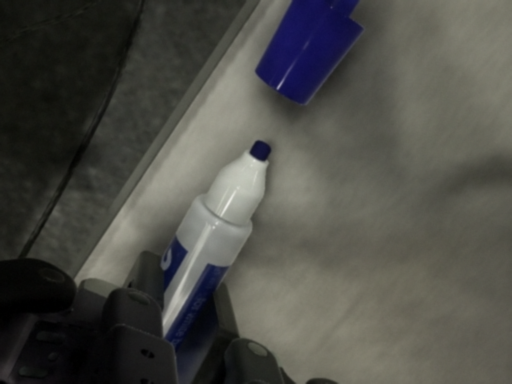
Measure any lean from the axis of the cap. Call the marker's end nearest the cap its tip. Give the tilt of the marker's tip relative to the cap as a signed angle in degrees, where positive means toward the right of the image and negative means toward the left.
-3°
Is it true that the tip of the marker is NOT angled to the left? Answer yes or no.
no
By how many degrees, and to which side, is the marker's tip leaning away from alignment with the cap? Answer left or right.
3 degrees, left
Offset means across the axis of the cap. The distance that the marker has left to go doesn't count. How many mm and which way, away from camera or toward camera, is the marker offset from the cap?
2.8 mm toward the camera.
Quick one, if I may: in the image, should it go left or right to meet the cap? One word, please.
left
